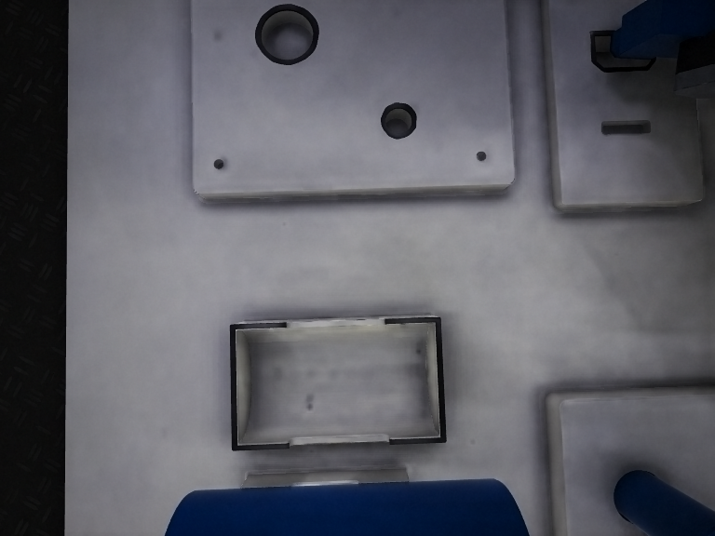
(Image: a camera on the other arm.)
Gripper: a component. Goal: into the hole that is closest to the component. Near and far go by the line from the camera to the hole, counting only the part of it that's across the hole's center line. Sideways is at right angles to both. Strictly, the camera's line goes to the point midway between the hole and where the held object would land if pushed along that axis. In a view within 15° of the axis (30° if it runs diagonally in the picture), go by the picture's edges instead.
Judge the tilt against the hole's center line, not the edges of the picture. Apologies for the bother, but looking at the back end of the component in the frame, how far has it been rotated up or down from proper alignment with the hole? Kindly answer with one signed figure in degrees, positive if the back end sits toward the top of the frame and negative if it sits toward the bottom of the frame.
-11°
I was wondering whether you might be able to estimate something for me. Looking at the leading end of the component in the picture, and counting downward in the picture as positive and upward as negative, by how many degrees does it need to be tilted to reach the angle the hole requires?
+11°
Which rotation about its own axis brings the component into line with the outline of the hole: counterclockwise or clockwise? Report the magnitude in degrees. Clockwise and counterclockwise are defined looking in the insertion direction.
Counterclockwise, 3°
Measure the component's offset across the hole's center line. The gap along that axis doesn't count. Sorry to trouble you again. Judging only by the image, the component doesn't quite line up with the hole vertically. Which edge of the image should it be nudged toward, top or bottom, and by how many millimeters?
Top, 1 mm
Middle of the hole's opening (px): (623,50)
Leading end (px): (633,46)
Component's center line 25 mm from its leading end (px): (691,16)
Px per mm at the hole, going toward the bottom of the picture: 2.9
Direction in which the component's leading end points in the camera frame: [-0.09, -0.12, 0.99]
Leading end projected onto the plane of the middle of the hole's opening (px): (625,53)
